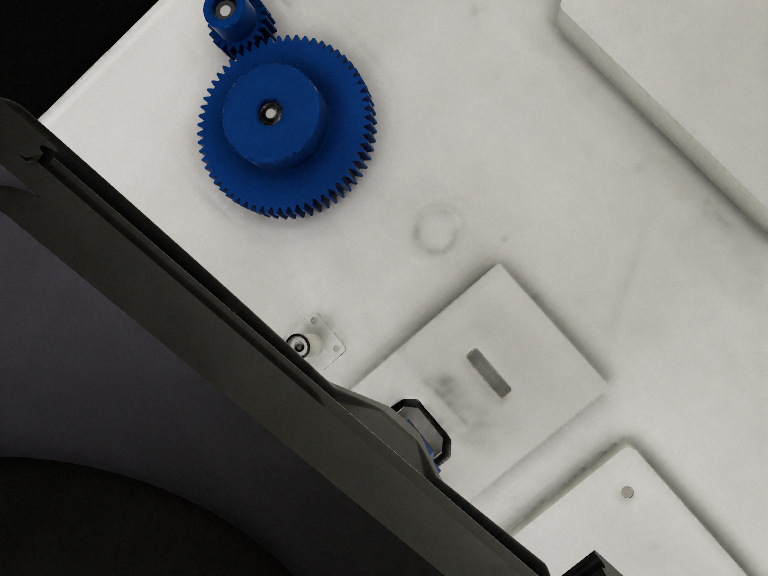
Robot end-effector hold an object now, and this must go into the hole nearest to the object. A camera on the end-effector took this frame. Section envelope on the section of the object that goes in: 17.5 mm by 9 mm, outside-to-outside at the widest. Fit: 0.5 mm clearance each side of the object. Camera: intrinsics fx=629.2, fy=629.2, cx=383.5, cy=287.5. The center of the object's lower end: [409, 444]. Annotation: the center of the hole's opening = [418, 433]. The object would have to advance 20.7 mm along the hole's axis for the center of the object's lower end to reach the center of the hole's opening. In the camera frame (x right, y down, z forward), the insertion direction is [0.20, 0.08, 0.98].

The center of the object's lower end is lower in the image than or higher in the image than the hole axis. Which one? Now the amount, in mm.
0.1 mm lower

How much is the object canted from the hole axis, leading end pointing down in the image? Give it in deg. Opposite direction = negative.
-3.6

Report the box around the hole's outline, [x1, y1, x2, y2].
[388, 407, 442, 463]

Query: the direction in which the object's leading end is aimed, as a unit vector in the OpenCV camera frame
[0.29, 0.02, 0.96]

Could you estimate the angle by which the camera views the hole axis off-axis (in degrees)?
11.9

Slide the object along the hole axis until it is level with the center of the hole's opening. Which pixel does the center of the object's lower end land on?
[420, 433]

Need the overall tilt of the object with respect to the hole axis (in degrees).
6.1
